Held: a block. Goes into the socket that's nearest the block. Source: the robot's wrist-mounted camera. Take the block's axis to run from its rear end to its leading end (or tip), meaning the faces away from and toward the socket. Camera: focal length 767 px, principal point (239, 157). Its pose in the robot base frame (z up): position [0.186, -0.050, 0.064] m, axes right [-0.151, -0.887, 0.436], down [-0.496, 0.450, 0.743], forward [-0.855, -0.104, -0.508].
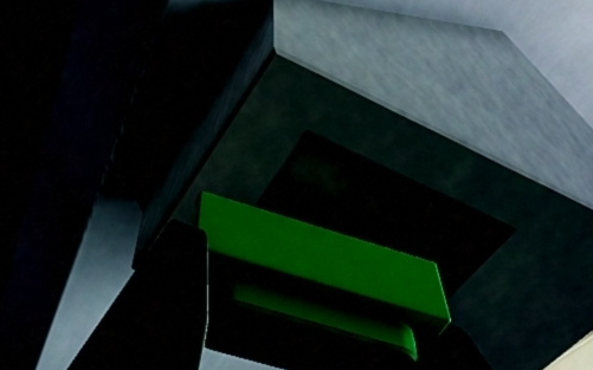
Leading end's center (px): (301, 262)
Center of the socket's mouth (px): (379, 225)
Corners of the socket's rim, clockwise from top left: (306, 129), (520, 230), (440, 306), (239, 221)
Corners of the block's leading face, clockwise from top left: (199, 188), (440, 262), (389, 327), (165, 263)
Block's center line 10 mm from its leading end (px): (302, 331)
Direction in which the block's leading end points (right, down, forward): [0.05, -0.63, 0.78]
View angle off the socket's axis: 42.7°
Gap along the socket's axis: 13.5 mm
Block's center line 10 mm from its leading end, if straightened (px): (304, 329)
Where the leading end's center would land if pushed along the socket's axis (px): (298, 189)
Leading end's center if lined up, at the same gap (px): (391, 301)
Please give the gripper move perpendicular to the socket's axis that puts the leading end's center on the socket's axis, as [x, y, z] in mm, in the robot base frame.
[-7.1, -8.0, 7.0]
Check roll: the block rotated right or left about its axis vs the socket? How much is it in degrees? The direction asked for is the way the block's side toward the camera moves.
Left, 7.6°
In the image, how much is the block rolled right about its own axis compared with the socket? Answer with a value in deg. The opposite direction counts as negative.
-7.6
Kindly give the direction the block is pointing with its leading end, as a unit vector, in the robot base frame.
[-0.36, -0.40, -0.84]
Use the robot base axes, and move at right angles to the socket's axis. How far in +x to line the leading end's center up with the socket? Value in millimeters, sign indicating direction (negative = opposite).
-7.1
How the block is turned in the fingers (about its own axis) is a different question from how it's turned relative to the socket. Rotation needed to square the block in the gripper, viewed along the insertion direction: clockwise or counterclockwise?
Clockwise
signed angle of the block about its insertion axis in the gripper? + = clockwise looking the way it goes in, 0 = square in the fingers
-5.7°
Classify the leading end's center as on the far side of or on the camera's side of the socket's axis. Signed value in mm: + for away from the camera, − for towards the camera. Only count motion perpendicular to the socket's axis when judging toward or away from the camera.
-7.8
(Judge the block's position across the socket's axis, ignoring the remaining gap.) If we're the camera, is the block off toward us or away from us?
toward us
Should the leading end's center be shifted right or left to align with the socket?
Right
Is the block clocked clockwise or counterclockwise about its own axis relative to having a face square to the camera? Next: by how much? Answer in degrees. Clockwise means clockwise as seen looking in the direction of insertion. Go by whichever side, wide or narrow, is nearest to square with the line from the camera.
Clockwise, 24.3°
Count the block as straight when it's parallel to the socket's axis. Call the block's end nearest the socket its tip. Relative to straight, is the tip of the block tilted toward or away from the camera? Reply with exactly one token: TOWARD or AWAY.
TOWARD
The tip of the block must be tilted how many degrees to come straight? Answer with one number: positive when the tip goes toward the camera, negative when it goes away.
-1.6°
